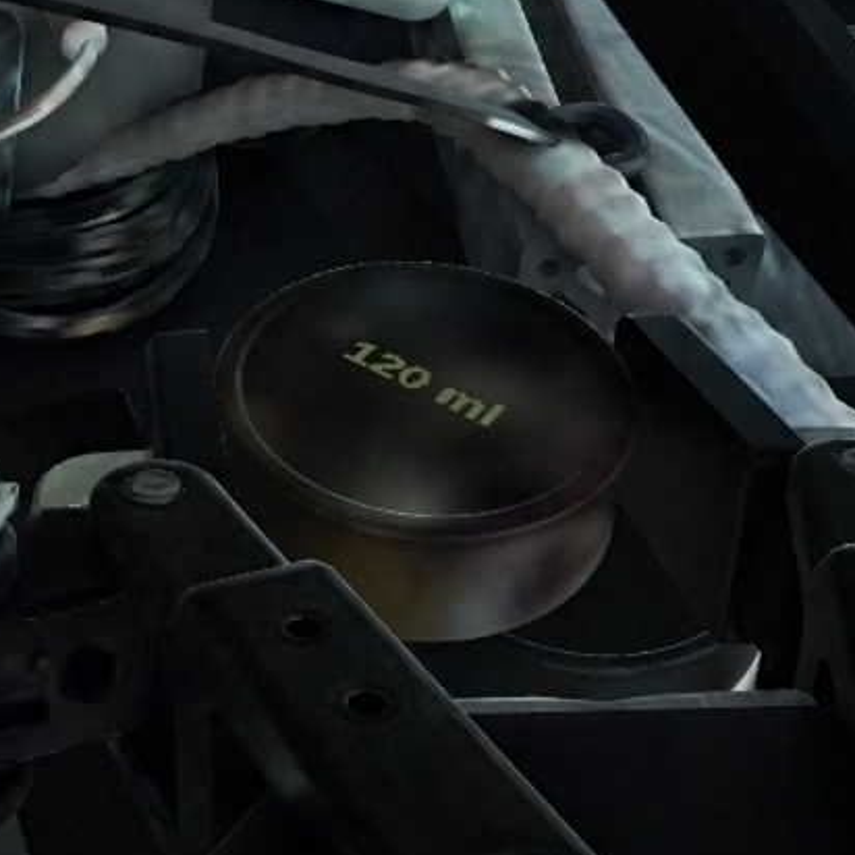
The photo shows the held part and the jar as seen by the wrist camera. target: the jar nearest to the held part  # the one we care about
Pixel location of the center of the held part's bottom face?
x=407, y=485
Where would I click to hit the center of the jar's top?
x=581, y=509
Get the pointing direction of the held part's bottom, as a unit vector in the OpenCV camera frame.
[0.03, 0.79, 0.61]
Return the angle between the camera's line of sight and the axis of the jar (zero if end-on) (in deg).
44.3°
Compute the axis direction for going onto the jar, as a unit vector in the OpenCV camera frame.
[0.11, 0.77, 0.63]
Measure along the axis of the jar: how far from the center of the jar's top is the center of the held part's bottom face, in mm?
2.9 mm
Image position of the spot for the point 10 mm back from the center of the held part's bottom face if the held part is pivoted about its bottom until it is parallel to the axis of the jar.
x=410, y=425
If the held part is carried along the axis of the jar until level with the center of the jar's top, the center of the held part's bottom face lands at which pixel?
x=407, y=502
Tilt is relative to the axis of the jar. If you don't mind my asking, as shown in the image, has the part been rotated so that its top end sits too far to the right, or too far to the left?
Its top end sits 4.0° too far to the right.
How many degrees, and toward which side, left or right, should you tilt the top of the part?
4.0 degrees, left
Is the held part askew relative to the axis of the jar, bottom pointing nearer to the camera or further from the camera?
Nearer
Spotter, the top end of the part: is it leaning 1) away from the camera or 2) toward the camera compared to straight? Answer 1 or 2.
1
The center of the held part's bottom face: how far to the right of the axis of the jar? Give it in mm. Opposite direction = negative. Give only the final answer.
-20.3
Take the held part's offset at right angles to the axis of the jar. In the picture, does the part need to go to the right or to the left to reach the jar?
It needs to go to the right.
